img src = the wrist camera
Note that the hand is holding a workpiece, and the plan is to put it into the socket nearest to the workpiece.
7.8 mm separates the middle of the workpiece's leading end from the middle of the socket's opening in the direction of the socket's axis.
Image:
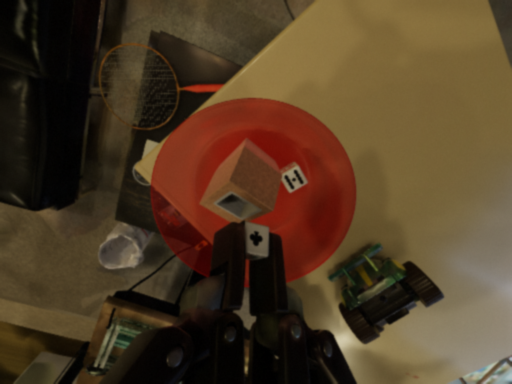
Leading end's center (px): [249, 226]
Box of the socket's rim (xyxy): [216, 193, 258, 218]
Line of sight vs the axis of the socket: 60°
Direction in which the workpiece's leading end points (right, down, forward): [0.07, -0.89, 0.45]
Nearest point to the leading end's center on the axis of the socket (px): [232, 218]
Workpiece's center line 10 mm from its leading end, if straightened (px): [244, 243]
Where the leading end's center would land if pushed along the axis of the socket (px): [253, 214]
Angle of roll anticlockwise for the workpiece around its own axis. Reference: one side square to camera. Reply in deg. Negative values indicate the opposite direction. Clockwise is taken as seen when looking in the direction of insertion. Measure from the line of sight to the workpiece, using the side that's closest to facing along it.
-27
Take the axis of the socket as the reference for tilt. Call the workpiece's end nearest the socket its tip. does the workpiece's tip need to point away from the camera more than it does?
yes
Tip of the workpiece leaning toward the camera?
Yes
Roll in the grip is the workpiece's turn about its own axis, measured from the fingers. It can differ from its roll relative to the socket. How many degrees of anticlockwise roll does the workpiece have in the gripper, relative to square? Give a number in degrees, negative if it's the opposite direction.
6
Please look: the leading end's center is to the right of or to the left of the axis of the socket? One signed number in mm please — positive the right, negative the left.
10.0
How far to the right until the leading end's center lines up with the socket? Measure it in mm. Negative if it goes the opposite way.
-10.0
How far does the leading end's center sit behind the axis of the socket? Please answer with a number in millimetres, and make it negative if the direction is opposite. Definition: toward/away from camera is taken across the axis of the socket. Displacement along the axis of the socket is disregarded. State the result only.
2.3
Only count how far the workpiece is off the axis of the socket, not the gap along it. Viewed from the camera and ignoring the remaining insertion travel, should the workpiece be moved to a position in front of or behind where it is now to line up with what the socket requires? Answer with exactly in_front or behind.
in_front
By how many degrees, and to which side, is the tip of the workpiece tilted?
12° to the left
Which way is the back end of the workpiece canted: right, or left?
It's canted right.
